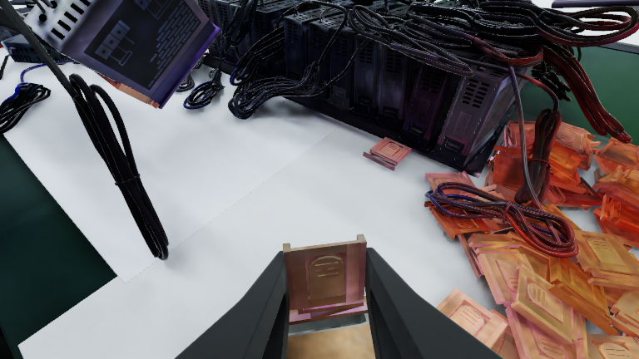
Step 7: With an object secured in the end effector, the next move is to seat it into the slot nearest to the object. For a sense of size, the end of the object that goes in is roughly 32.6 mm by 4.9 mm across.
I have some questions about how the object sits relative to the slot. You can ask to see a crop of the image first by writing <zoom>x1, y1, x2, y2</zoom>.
<zoom>240, 149, 450, 359</zoom>
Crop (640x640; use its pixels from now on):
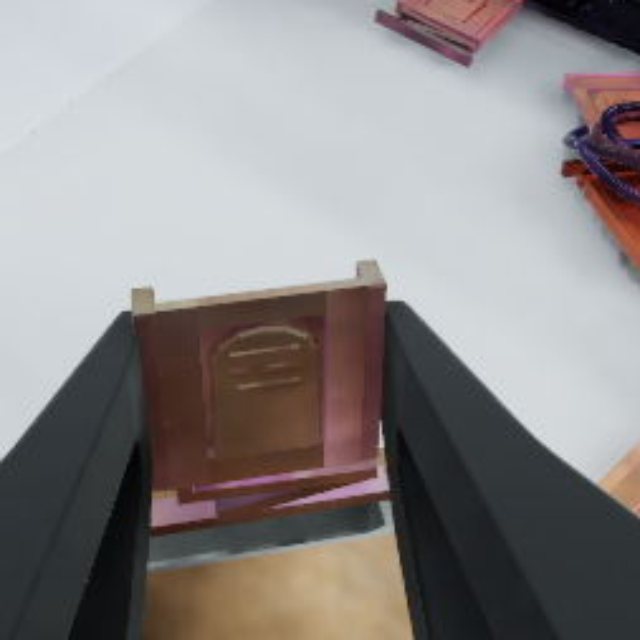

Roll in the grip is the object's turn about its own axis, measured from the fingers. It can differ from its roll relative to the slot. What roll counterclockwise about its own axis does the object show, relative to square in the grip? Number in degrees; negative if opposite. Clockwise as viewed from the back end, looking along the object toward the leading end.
+8

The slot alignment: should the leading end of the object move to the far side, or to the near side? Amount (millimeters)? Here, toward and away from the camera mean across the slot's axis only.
0.3 mm to the far side

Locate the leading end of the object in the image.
(265, 506)

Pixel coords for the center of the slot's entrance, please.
(244, 521)

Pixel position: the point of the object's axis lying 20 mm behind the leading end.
(262, 392)

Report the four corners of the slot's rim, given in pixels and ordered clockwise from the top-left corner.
(105, 514), (369, 474), (387, 529), (106, 575)

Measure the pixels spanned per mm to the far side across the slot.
6.6

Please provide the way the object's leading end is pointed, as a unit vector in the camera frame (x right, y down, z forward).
[0.03, 0.90, 0.44]

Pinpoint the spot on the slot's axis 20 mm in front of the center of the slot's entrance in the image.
(238, 410)

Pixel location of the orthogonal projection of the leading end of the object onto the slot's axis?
(243, 505)

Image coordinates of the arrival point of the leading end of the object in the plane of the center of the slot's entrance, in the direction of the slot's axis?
(266, 522)

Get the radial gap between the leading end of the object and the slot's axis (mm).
2.9
